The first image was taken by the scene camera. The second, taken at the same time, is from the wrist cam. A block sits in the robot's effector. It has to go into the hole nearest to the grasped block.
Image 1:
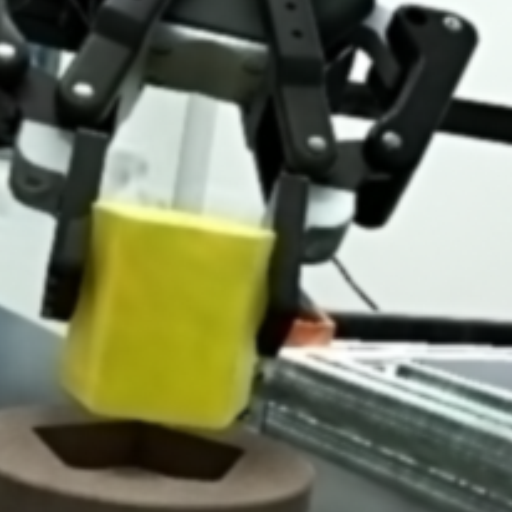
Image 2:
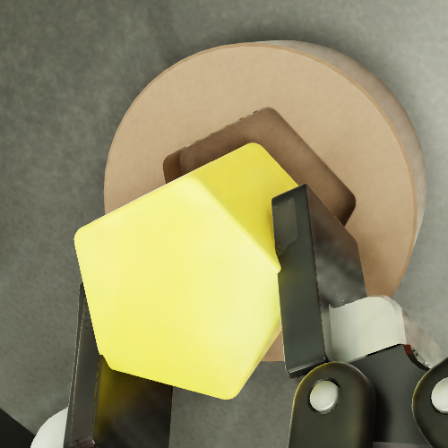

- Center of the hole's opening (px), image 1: (142, 448)
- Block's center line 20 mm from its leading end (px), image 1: (171, 310)
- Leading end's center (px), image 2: (242, 237)
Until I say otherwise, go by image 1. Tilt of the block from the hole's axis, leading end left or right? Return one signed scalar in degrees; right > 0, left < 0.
-1
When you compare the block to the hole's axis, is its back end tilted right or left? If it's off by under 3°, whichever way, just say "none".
none
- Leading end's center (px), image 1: (155, 402)
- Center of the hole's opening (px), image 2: (252, 211)
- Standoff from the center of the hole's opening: 9.1 mm
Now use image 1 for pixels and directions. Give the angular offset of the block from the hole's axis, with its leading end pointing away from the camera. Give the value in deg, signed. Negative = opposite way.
0
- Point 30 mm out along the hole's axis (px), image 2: (211, 244)
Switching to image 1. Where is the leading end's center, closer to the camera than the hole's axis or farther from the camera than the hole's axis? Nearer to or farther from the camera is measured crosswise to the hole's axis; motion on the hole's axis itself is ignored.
Farther
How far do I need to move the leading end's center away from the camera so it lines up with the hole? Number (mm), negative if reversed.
-3.6
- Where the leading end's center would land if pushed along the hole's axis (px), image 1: (149, 444)
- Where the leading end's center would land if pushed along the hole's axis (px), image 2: (253, 228)
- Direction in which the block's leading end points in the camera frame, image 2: [0.25, -0.29, 0.92]
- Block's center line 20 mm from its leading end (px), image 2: (212, 263)
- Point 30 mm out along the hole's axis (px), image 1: (163, 307)
